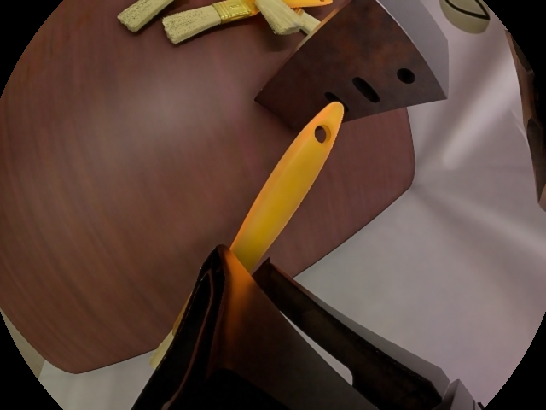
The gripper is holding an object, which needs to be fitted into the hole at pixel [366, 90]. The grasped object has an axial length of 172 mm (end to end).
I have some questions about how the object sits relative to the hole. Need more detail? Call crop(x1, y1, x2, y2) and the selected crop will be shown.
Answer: crop(290, 0, 470, 180)
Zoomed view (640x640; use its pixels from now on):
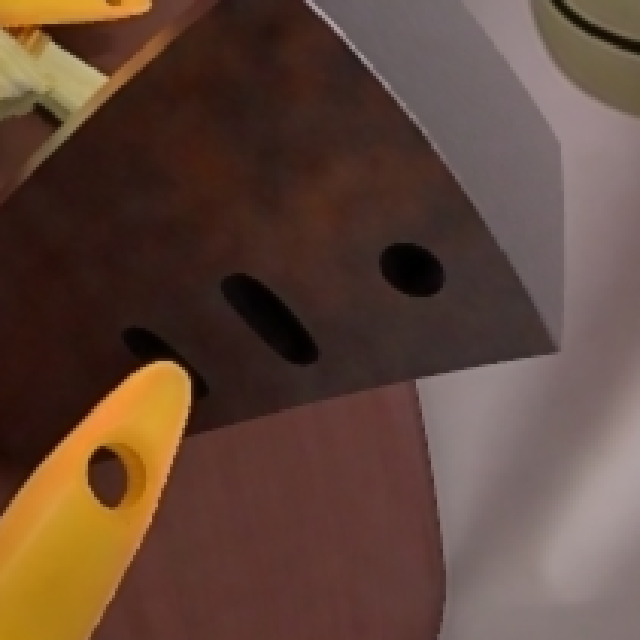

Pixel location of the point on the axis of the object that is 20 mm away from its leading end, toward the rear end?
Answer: (96, 495)

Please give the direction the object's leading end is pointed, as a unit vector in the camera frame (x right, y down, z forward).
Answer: [0.53, -0.84, -0.05]

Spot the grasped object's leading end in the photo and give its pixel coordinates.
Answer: (176, 368)

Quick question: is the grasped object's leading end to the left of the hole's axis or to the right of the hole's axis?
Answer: left

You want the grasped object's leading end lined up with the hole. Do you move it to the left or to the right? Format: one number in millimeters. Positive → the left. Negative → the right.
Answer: -8.0

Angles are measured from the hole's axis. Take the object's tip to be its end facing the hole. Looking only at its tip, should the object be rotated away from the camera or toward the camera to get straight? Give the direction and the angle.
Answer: Away from the camera, 5.7°

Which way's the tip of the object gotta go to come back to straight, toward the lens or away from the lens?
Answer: Away

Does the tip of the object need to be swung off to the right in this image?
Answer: No.

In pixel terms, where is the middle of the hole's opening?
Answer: (271, 320)

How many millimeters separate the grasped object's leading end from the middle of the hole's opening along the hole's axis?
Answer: 16.2 mm

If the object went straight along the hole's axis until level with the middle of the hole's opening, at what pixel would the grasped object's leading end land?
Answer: (219, 287)
